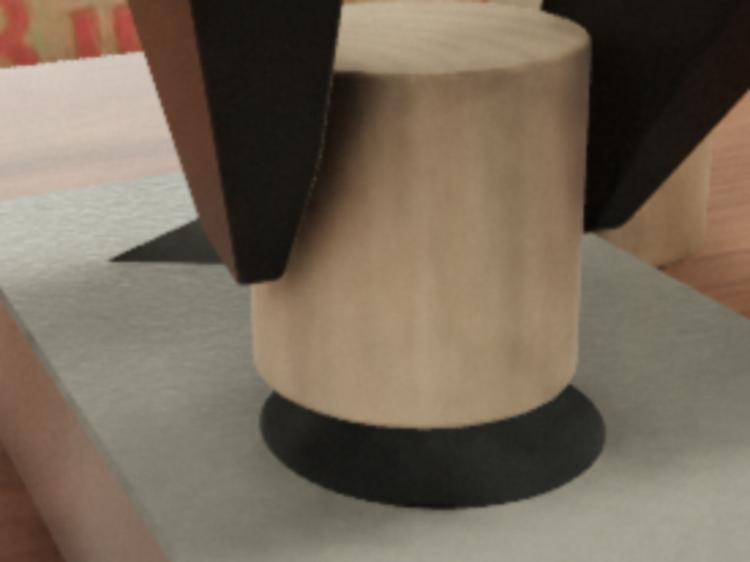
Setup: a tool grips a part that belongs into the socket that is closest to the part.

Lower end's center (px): (412, 358)
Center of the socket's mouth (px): (428, 419)
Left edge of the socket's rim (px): (259, 414)
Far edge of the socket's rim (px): (428, 347)
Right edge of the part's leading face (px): (576, 363)
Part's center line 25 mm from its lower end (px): (416, 90)
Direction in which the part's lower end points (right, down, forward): [0.04, 0.94, 0.34]
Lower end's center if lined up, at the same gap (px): (429, 368)
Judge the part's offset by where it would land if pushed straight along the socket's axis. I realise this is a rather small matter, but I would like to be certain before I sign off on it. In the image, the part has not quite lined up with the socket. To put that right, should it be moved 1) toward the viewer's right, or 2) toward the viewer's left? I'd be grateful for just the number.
1
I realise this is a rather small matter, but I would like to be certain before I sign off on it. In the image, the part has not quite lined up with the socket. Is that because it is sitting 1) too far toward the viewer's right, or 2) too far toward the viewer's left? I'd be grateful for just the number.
2
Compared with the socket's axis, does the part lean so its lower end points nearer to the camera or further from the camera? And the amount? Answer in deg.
Nearer, 0.9 degrees
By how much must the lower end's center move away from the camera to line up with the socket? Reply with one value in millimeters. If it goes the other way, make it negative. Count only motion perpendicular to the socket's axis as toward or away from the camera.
-2.1
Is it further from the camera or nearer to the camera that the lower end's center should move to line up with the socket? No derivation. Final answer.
Nearer
